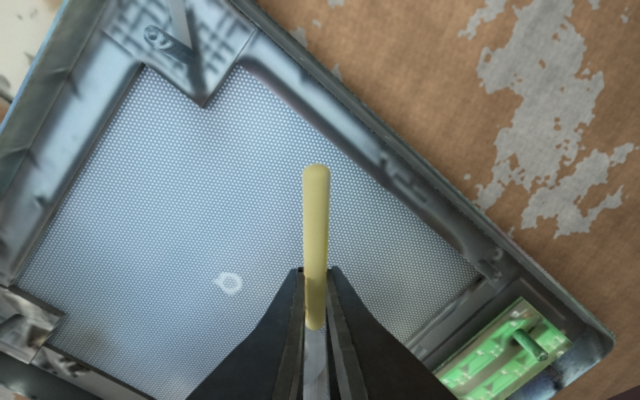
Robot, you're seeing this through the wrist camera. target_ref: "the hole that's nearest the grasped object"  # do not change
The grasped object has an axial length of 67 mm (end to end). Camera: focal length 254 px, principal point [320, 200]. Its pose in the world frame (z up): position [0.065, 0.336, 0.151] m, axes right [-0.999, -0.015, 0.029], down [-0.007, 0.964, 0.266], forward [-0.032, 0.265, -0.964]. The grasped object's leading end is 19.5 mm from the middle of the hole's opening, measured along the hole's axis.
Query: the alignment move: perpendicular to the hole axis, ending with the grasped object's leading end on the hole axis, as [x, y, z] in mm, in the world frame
[8.4, -0.2, -0.8]
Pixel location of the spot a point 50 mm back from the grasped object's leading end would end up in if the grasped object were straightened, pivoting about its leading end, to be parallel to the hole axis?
[316, 220]
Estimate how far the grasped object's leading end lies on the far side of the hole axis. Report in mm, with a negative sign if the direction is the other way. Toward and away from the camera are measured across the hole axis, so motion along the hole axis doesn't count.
-1
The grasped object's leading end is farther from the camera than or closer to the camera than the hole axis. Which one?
Closer
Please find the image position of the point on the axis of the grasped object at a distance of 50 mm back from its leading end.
[316, 218]
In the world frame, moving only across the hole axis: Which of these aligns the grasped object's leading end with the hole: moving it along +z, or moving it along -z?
-z
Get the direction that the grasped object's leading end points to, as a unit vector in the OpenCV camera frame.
[-0.02, 0.88, 0.48]
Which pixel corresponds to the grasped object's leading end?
[314, 324]
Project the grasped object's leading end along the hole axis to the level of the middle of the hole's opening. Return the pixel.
[314, 352]
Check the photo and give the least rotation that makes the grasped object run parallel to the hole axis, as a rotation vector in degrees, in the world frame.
[-1, 0, 0]
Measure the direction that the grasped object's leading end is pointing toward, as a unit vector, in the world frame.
[0.00, 0.97, -0.23]
